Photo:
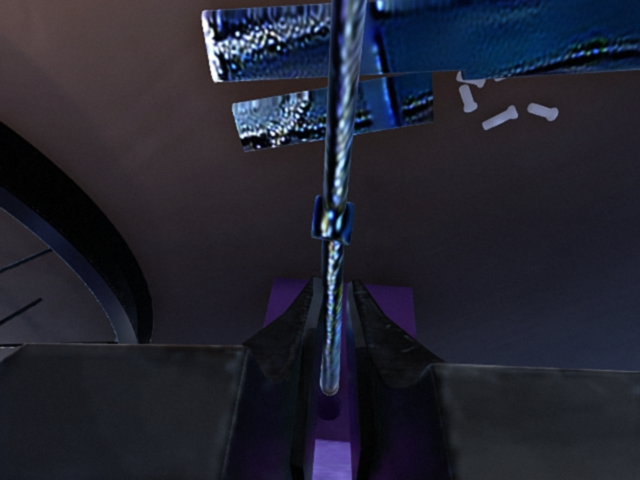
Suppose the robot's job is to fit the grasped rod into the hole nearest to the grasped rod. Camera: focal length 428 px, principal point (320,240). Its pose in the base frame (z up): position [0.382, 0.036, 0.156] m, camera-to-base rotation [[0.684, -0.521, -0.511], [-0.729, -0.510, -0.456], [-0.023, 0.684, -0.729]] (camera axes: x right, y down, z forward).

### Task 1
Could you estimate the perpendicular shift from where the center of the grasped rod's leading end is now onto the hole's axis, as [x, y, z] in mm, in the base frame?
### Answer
[-0.1, 0.1, 6.3]
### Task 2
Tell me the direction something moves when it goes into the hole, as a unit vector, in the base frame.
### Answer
[-0.74, -0.68, 0.00]
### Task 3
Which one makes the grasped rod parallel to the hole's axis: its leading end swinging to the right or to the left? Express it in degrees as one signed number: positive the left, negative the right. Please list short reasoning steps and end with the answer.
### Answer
Leading end at (329,385)
50 mm back along its center line: (334,313)
If it were straight, that would be at (333,313)
The difference has a component of 1.2 px to the right
At about 2.92 px/mm, that's 1.2 / 2.92 = 0.4 mm
Its tail end leans asin(0.4 / 50) = 0° that way
Answer: 0
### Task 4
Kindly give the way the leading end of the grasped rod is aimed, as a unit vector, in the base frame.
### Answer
[-0.74, -0.67, 0.00]
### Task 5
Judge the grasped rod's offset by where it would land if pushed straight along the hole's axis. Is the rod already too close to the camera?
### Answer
No
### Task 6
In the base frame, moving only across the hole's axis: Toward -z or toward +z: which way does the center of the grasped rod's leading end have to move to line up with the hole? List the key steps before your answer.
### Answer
Move to the right ≈ 0.1 mm, along [0.67, -0.74, 0.05]
Move further from the camera ≈ -6.3 mm, along [0.03, -0.03, -1.00]
z: 0.1 × 0.05 + -6.3 × -1.0 = 6.3 mm
Answer: +z
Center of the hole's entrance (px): (328,406)
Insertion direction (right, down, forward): [-0.01, 0.73, 0.68]
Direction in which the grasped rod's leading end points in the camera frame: [-0.02, 0.73, 0.69]
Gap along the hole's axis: 5.5 mm
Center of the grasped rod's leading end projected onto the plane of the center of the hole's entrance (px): (329,391)
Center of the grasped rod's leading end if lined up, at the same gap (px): (329,399)
